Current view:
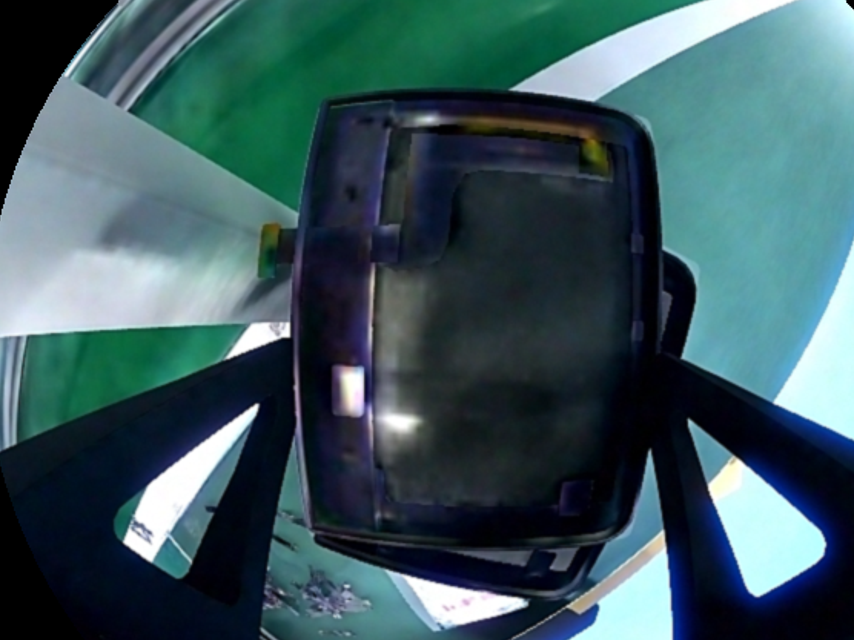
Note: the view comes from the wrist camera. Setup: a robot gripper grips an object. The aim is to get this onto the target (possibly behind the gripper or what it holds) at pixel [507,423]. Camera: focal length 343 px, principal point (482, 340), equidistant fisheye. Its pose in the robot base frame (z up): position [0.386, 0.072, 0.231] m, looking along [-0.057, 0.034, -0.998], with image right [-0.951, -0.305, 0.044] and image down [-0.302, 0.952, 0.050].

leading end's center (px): (477, 319)
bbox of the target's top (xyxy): [312, 160, 704, 604]
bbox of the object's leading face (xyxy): [306, 101, 649, 537]
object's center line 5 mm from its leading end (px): (477, 318)
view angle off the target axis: 18°
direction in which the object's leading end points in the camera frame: [-0.03, -0.06, 1.00]
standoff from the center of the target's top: 3.5 mm
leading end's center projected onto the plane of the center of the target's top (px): (476, 319)
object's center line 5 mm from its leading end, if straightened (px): (477, 318)
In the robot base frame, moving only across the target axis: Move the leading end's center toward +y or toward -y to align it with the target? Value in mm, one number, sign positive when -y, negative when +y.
-23.6
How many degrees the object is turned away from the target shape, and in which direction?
15° counterclockwise
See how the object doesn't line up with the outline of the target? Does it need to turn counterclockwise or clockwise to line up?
clockwise
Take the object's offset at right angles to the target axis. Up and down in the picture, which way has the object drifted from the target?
Up
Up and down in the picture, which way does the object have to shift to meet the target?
Down
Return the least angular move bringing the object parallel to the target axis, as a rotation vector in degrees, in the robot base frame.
[1, -1, 0]
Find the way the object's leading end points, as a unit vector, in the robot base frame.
[-0.01, -0.01, -1.00]
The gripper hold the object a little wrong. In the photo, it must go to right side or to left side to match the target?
Right side
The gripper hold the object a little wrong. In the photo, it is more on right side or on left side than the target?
Left side
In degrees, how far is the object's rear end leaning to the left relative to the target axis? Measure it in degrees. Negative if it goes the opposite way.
1
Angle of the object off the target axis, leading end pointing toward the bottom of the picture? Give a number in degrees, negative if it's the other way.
0
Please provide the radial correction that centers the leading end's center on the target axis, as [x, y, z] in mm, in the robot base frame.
[-16.0, 23.6, 0.0]
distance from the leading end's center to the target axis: 28.5 mm
